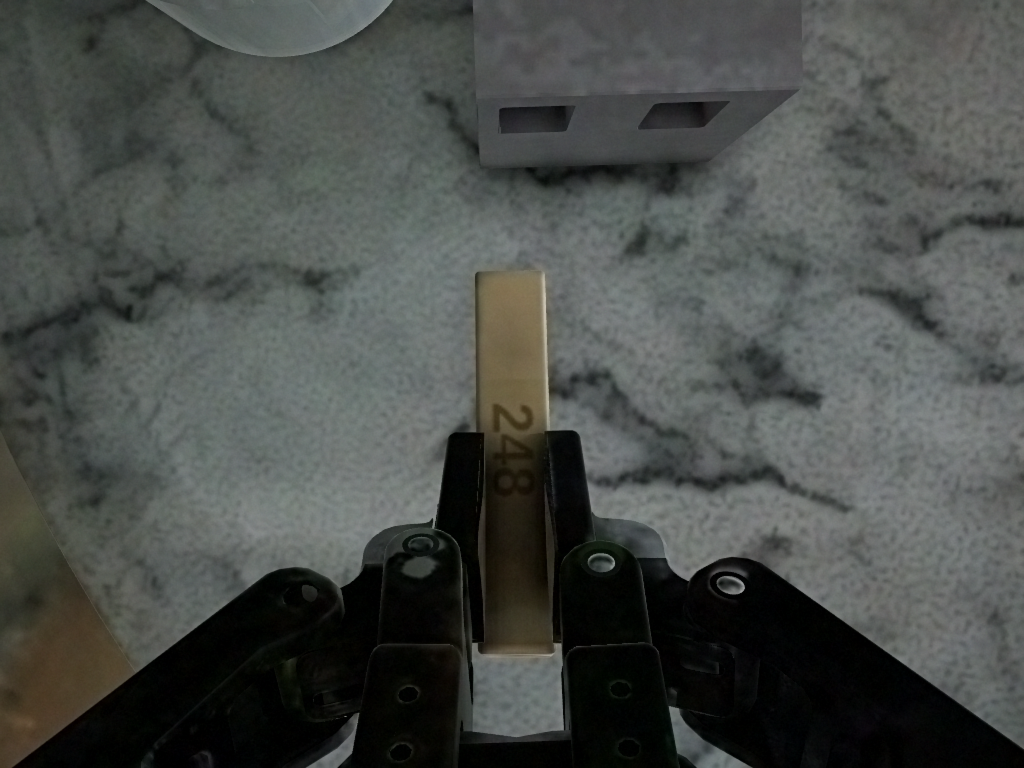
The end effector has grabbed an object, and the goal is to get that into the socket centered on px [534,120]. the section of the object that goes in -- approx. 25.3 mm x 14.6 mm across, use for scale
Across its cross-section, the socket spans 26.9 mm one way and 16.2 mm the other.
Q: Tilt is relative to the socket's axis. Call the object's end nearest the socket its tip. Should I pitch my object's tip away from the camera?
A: No.
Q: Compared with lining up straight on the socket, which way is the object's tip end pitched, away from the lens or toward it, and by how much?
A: Away from the lens, 20°
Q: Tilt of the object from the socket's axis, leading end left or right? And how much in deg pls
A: Right, 1 degree
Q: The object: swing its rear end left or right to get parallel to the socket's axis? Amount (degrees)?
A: Right, 1 degree
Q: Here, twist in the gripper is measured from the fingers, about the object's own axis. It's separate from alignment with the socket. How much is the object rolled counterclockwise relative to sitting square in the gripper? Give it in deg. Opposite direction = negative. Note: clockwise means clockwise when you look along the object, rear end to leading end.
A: 0
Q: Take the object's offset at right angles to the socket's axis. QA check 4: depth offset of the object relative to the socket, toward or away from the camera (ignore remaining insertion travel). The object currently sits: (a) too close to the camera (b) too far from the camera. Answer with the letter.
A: a
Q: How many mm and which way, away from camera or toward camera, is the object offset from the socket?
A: 12.3 mm toward the camera.
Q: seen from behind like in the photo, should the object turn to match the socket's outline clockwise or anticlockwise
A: clockwise
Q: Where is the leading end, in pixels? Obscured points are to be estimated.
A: x=510, y=292
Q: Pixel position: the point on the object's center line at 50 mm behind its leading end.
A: x=512, y=525
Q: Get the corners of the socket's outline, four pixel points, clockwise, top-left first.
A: x=499, y=107, x=576, y=105, x=565, y=131, x=498, y=133
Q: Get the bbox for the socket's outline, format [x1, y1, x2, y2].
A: [498, 105, 576, 133]
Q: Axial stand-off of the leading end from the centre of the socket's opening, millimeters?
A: 39.0 mm
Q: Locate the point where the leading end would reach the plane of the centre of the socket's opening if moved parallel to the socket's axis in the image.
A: x=504, y=108
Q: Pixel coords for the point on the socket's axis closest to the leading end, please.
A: x=540, y=294
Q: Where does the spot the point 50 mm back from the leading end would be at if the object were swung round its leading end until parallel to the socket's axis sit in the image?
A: x=518, y=523
